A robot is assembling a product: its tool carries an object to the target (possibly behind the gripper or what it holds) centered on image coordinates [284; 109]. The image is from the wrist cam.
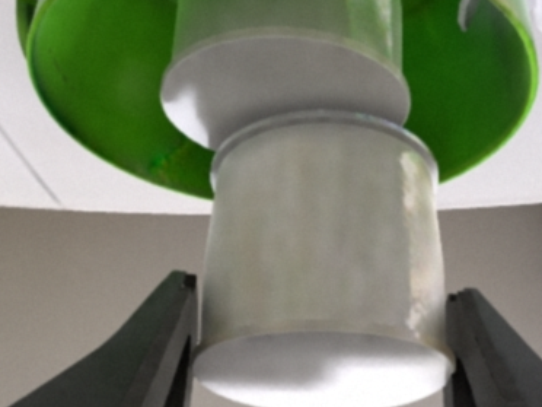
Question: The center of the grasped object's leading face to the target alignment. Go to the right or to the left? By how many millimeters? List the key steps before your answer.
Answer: Leading end at [324, 177], target at [284, 109]
Gap along the axis ≈ 3.9 mm
Pushed straight on, it lands at [324, 161]
Its miss has a component of 42.2 px to the right
Scale that way ≈ 4.87 px/mm
Offset = 42.2 / 4.87 = 8.7 mm
=> 8.7 mm left
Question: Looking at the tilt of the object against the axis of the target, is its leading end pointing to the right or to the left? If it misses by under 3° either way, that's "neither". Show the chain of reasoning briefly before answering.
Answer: Leading end at [324, 177]
30 mm back along its center line: [323, 304]
If it were straight, that would be at [322, 310]
The difference has a component of 0.5 px to the right
At about 5.14 px/mm, that's 0.5 / 5.14 = 0.1 mm
Its rear end leans asin(0.1 / 30) = 0° that way
=> neither
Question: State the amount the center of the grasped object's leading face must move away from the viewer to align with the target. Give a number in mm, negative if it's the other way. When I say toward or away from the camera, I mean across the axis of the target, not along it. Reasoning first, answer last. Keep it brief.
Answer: Leading end at [324, 177], target at [284, 109]
Gap along the axis ≈ 3.9 mm
Pushed straight on, it lands at [324, 161]
Its miss has a component of 50.6 px away from the viewer
Scale that way ≈ 2.36 px/mm
Offset = 50.6 / 2.36 = 21.4 mm
=> -21.4
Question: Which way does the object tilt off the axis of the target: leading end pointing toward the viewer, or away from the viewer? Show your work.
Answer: Leading end at [324, 177]
30 mm back along its center line: [323, 304]
If it were straight, that would be at [322, 310]
The difference has a component of 5.3 px toward the viewer
At about 1.48 px/mm, that's 5.3 / 1.48 = 3.6 mm
Its rear end leans asin(3.6 / 30) = 7° that way, so its leading end points away from the viewer
=> Away
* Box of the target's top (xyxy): [159, 35, 409, 167]
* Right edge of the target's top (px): [410, 113]
